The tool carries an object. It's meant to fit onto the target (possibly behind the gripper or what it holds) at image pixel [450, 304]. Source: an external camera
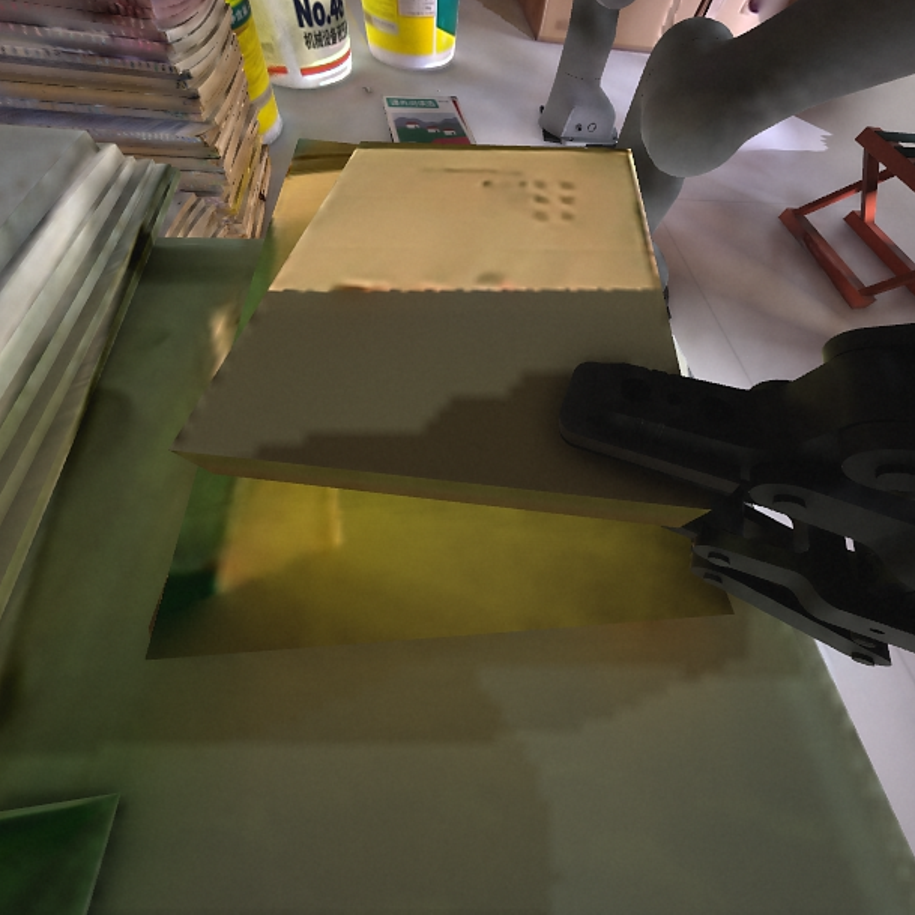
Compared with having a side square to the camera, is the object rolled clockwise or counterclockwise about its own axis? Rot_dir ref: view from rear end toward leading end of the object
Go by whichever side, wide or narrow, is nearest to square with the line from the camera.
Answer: clockwise

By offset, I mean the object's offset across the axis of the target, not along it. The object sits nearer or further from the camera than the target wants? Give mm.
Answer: Nearer, 8 mm.

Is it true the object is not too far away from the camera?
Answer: Yes

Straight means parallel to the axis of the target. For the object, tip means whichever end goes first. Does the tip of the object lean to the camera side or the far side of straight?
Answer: It leans to the camera side, by 4°.

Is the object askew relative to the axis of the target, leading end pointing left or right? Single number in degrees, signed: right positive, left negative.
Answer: 9

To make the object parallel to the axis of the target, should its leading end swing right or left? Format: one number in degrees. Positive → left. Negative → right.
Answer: 9

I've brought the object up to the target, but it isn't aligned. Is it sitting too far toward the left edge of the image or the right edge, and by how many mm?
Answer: The right edge, 8 mm

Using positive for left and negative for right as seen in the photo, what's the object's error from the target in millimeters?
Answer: -8 mm

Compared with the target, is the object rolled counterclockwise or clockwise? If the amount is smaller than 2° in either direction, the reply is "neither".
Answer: clockwise
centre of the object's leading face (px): (471, 289)
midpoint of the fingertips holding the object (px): (592, 433)
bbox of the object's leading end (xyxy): [204, 176, 685, 528]
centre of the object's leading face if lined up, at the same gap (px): (453, 271)
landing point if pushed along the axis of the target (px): (466, 320)
